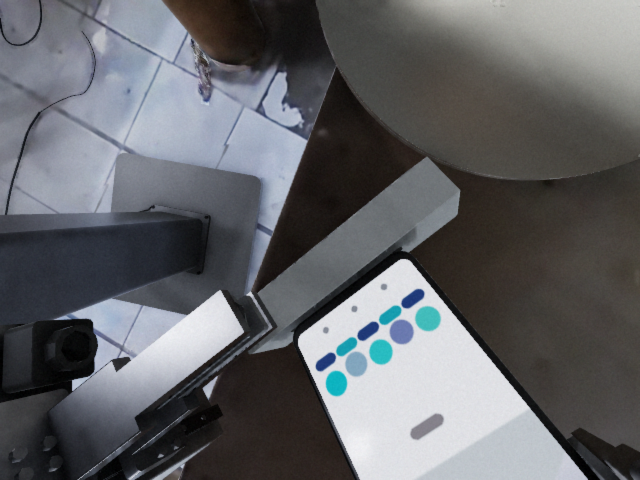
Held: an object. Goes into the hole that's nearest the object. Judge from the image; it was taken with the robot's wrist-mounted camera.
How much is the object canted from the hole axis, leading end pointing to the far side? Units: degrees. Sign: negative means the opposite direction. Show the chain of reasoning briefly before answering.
If it were straight, the object would be seen about 78° from end-on
It's seen about 65° from end-on
Its back end leans 78 - 65 = 13° to the near side, so its leading end points to the far side
=> 13
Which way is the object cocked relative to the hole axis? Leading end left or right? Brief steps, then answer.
Leading end at (346, 291)
50 mm back along its center line: (400, 379)
If it were straight, that would be at (406, 376)
The difference has a component of 5.7 px left
At about 2.19 px/mm, that's 5.7 / 2.19 = 2.6 mm
Its back end leans asin(2.6 / 50) = 3° that way, so its leading end points right
=> Right
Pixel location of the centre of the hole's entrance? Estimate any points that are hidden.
(345, 291)
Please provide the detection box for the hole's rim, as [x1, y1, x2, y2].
[290, 246, 402, 331]
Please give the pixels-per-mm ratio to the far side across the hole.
0.4
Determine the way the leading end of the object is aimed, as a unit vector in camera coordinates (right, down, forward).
[-0.44, -0.69, 0.57]
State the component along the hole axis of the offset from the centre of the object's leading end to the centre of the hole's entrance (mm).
2.4 mm
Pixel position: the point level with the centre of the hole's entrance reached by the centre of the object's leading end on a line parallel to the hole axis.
(343, 287)
